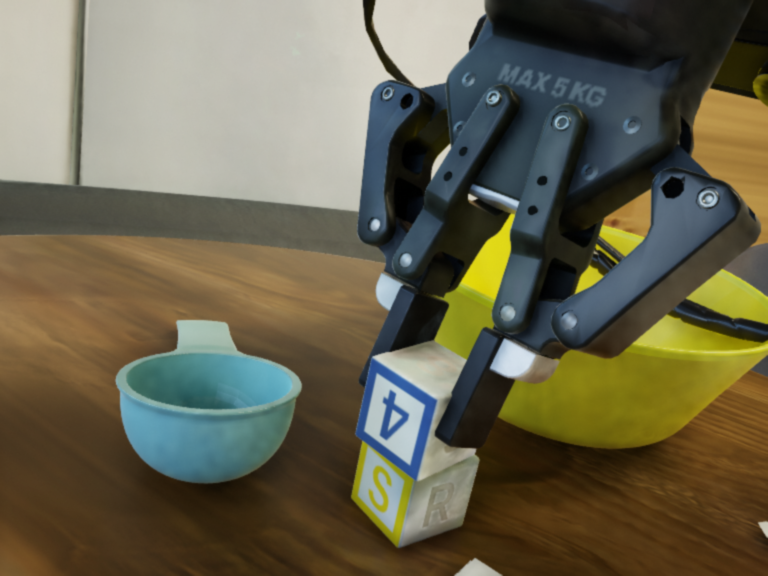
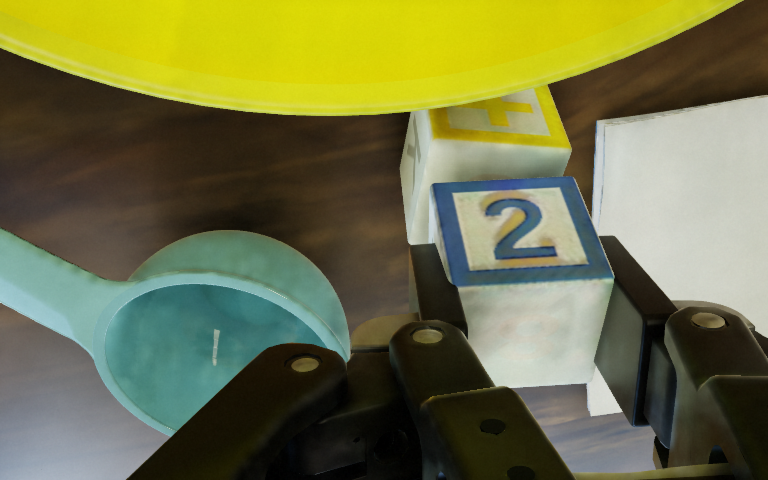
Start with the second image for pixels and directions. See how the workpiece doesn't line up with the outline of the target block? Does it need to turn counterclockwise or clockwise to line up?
clockwise

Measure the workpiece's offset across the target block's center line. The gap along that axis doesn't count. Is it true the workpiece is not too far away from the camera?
No

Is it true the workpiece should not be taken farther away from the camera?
Yes

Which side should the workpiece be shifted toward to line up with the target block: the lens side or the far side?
the lens side
